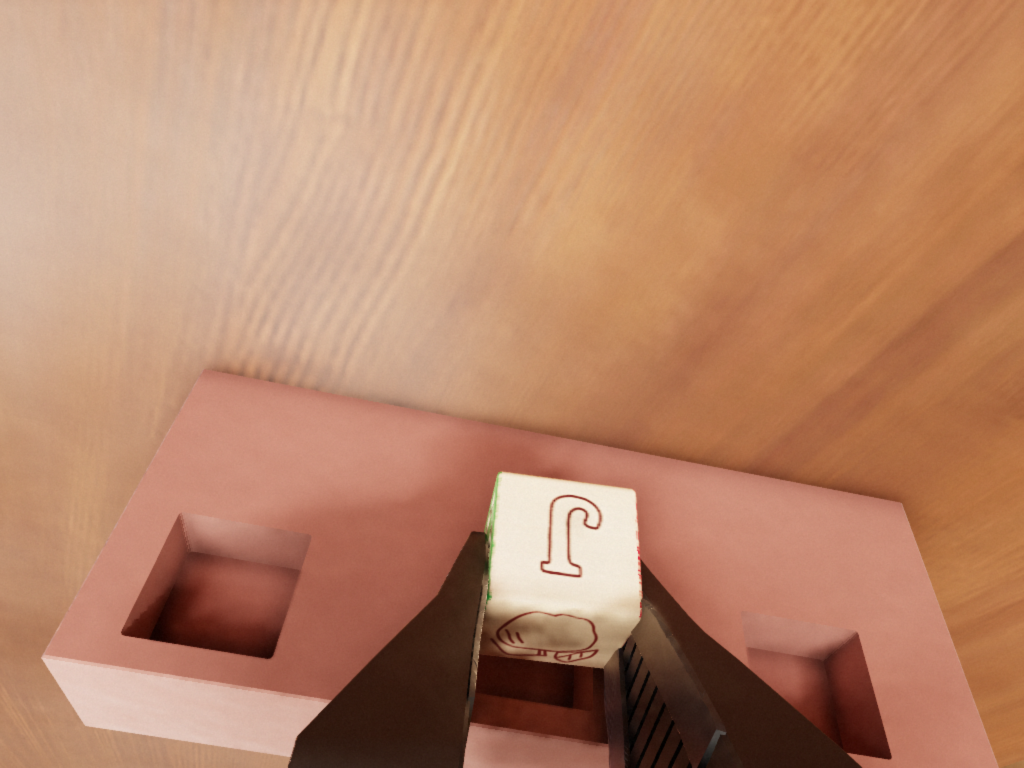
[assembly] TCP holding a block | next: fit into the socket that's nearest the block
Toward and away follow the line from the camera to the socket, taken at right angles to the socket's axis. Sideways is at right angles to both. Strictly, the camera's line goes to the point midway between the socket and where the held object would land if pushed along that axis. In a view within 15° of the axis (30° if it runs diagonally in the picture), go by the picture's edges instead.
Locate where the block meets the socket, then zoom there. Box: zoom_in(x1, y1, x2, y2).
zoom_in(380, 420, 680, 720)
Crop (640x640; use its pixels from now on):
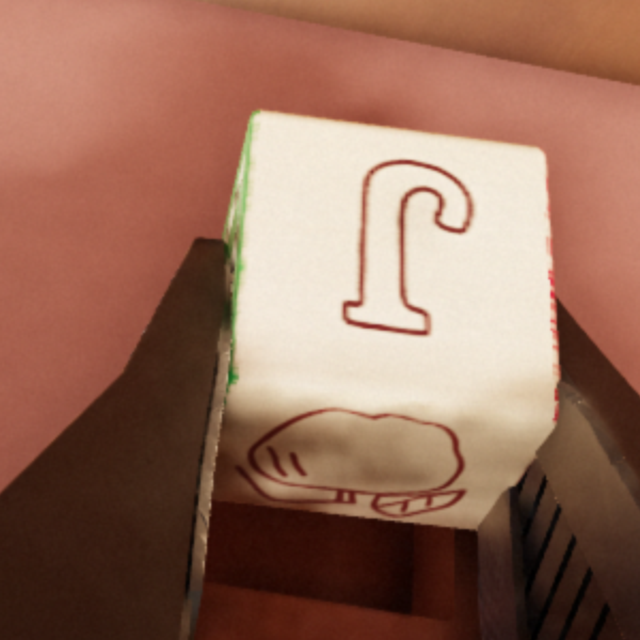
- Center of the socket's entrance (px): (314, 453)
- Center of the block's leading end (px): (345, 383)
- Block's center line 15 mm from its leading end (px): (371, 321)
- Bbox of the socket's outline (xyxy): [151, 303, 455, 622]
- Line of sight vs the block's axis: 26 degrees
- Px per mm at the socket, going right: 9.4
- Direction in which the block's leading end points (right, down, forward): [-0.14, 0.64, 0.75]
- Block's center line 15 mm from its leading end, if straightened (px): (377, 313)
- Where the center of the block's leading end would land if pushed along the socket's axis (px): (337, 399)

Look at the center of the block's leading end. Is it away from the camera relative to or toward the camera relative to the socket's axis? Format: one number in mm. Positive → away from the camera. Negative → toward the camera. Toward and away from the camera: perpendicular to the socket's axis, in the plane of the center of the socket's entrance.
7

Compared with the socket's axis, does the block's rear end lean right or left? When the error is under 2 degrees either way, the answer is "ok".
ok

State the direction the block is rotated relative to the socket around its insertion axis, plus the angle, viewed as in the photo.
counterclockwise, 2°

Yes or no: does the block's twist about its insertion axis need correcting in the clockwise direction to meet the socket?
Yes

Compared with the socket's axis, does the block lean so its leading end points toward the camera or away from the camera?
Away

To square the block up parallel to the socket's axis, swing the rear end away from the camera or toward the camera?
Away
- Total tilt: 4 degrees
